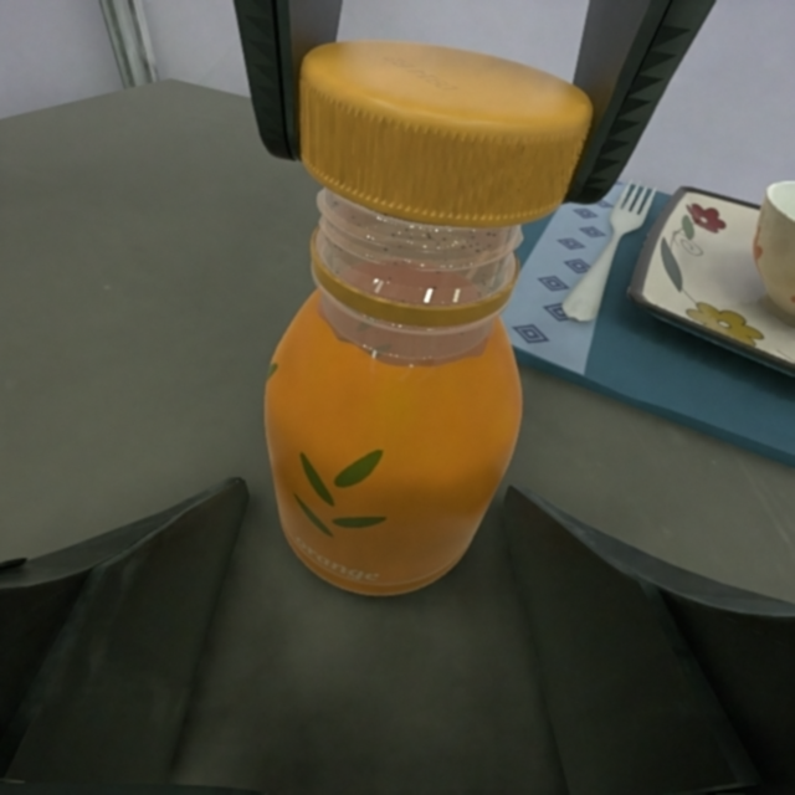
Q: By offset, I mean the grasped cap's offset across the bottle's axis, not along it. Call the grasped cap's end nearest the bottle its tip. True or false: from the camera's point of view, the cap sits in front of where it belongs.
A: True
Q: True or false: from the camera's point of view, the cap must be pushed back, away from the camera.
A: True
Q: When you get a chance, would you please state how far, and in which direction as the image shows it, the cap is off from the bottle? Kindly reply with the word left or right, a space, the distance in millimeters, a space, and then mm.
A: right 1 mm
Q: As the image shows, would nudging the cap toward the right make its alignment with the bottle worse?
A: Yes
